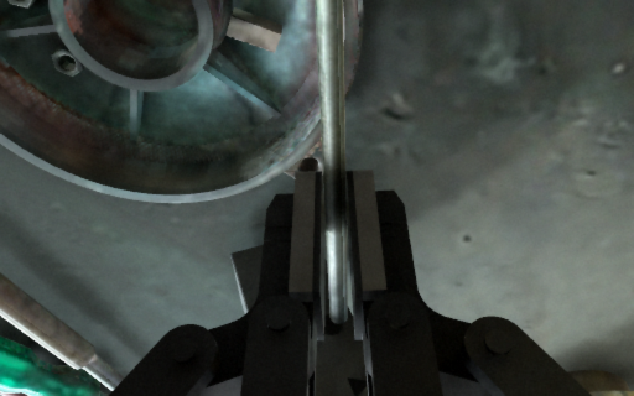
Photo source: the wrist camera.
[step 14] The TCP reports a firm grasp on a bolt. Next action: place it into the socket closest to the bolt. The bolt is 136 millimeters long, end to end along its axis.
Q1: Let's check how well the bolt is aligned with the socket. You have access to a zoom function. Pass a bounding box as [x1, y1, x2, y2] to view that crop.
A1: [290, 240, 420, 370]
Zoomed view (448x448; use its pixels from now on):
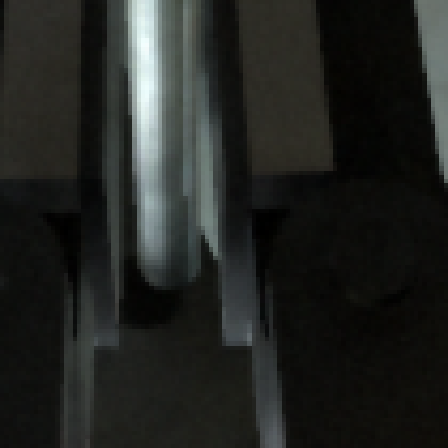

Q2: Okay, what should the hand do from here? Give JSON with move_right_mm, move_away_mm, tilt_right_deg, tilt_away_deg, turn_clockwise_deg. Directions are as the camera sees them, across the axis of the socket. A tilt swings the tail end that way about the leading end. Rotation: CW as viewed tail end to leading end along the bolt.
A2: {"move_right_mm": -2.6, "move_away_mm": -1.6, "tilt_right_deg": 0, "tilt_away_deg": -1, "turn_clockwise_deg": 0}
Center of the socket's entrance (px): (143, 290)
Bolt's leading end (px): (169, 264)
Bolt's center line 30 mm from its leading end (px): (161, 41)
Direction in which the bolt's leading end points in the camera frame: [0.05, 0.76, 0.64]
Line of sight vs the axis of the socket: 35.9°
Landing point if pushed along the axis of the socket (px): (169, 275)
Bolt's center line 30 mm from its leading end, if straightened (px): (159, 46)
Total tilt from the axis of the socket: 1.1°
